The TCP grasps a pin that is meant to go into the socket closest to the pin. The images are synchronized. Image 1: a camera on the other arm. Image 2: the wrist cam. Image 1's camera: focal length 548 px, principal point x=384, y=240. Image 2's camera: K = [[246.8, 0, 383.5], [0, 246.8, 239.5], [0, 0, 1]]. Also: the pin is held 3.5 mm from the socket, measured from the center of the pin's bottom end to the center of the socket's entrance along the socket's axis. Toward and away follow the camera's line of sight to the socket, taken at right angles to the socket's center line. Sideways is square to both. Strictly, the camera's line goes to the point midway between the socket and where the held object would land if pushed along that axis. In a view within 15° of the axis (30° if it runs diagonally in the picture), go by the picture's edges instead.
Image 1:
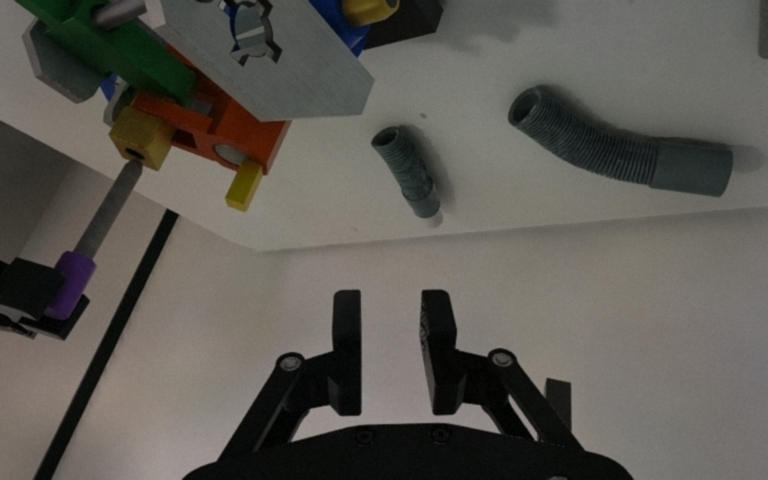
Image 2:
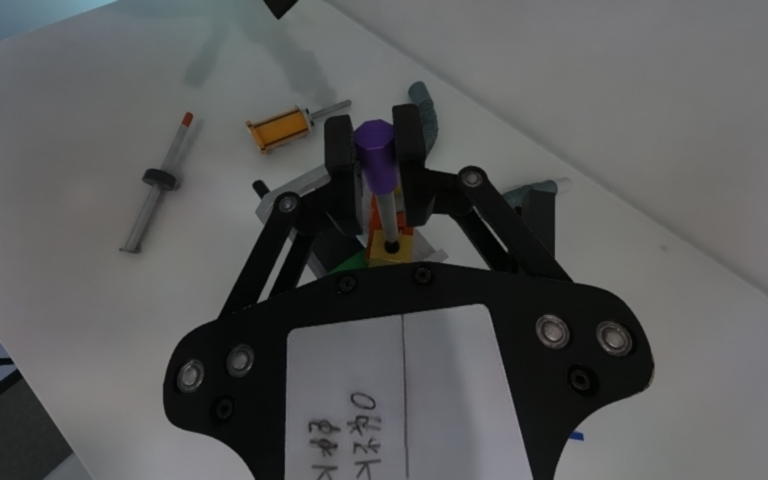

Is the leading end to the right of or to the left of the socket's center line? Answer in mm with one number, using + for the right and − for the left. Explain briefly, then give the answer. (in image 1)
Leading end at x=137, y=162, socket at x=134, y=153
Gap along the axis ≈ 3.5 mm
Pushed straight in, it lands at x=141, y=155
Its miss has a component of 6.8 px to the right
Scale that way ≈ 2.42 px/mm
Offset = 6.8 / 2.42 = 2.8 mm
Answer: 2.8
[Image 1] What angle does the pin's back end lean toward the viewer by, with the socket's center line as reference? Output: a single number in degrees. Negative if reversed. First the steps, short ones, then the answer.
If it were straight, the pin would be seen about 73° from end-on
It's seen about 61° from end-on
Its back end leans 73 - 61 = 12° toward the viewer, so its leading end points away from the viewer
Answer: 12
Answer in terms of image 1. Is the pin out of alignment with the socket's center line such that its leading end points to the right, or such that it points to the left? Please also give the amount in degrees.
right, 2 degrees
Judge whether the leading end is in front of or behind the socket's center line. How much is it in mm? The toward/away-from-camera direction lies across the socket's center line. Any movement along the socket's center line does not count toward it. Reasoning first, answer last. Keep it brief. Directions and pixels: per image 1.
Image 1: leading end at x=137, y=162, socket at x=134, y=153
Image 2: leading end at x=391, y=238, socket at x=391, y=246
Let g be the gap along the axis, d the offset away from image 1's camera, and s the offset to the right in image 1
s ≈ 2.8 mm
In image 1 it looks 2.7 mm out along the axis: 0.95 g + 0.31 d = 2.7
In image 2 it looks -1.6 mm across the axis (right is positive): 0.98 d + 0.19 s = -1.6
Solving: g = 3.6 mm, d = -2.2 mm
Answer: in front, 2.2 mm
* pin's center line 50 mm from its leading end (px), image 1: x=82, y=255
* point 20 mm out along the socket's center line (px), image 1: x=113, y=191
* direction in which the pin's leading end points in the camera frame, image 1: [0.21, -0.83, 0.52]
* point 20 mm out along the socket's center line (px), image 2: x=396, y=233
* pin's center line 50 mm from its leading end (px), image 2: x=382, y=185
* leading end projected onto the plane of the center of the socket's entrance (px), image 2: x=391, y=240
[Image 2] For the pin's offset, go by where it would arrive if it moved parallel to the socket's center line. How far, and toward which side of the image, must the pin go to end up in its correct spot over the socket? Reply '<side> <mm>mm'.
right 1.5mm
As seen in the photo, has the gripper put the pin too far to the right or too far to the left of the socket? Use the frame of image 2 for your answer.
It has put it too far to the left.
